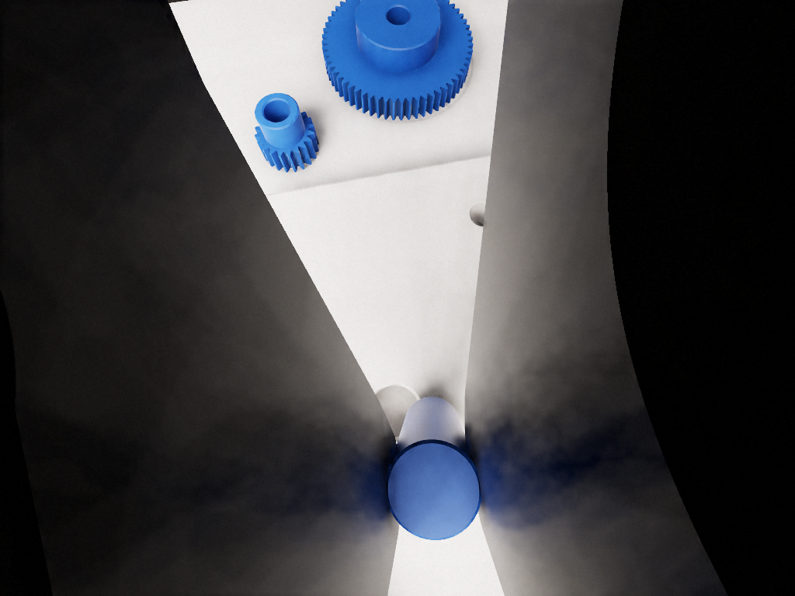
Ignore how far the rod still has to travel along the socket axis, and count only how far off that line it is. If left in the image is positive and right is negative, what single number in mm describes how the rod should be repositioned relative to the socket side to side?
+10.7 mm
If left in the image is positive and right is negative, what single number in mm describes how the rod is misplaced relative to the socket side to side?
-10.7 mm
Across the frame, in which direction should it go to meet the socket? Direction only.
left
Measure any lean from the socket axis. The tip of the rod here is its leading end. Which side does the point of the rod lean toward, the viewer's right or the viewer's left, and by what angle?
The viewer's right, 6°
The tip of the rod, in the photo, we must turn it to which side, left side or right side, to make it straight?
left
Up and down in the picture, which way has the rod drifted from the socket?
Down
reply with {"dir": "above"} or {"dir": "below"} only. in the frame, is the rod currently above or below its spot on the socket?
{"dir": "below"}
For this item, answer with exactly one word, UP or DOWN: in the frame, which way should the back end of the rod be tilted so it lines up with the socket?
UP
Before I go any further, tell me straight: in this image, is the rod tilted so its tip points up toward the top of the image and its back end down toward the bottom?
Yes
